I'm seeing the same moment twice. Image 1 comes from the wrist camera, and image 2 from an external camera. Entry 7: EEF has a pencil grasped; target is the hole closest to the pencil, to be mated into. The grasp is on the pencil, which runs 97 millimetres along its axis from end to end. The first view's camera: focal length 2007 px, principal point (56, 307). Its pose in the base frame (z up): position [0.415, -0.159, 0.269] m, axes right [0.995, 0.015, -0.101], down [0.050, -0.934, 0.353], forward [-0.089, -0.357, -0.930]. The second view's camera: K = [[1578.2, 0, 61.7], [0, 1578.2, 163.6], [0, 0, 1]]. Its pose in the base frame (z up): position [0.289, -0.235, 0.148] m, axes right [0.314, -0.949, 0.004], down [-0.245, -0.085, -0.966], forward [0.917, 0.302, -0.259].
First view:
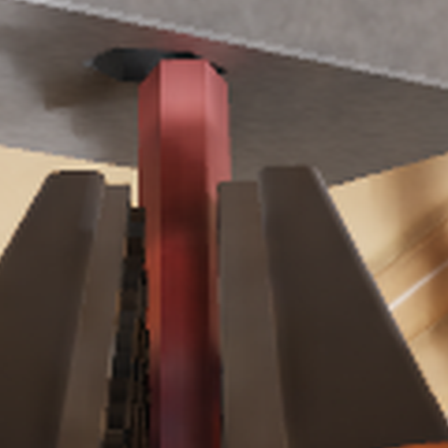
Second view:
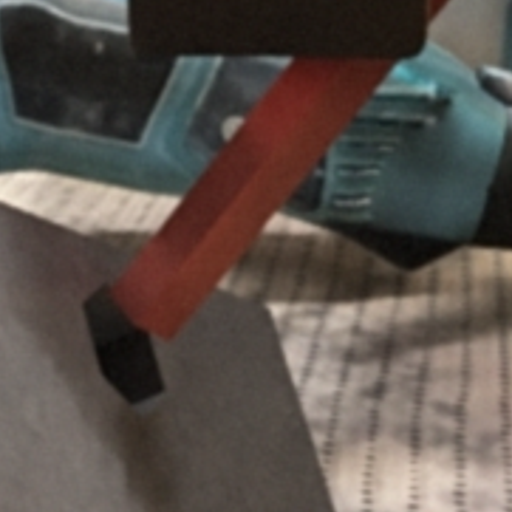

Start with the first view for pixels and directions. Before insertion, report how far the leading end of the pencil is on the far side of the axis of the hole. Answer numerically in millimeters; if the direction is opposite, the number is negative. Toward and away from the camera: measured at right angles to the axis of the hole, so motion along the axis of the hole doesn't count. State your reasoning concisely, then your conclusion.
The first view: leading end at (183, 85), hole at (155, 67)
The second view: leading end at (144, 310), hole at (125, 348)
Let g be the gap along the axis, d the offset away from the first view's camera, and s the offset to the right in the first view
s ≈ 2.5 mm
In the first view it looks 1.5 mm out along the axis: 0.96 g + 0.28 d = 1.5
In the second view it looks -2.3 mm across the axis (down is positive): 0.99 d - 0.17 s = -2.3
Solving: g = 2.1 mm, d = -1.9 mm
Answer: -1.9
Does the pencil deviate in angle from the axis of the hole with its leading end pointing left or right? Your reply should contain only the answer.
Left
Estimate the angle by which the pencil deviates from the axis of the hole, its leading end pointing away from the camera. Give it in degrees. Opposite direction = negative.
25
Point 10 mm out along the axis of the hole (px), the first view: (148, 178)
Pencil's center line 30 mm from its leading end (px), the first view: (186, 379)
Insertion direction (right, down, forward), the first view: [0.06, -0.99, 0.16]
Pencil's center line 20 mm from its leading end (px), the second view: (289, 129)
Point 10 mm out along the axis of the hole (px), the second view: (228, 304)
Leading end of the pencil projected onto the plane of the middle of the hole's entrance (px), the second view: (123, 319)
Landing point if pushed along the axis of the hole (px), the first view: (184, 62)
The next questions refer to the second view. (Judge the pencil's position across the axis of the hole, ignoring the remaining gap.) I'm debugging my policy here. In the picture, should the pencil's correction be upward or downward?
Downward
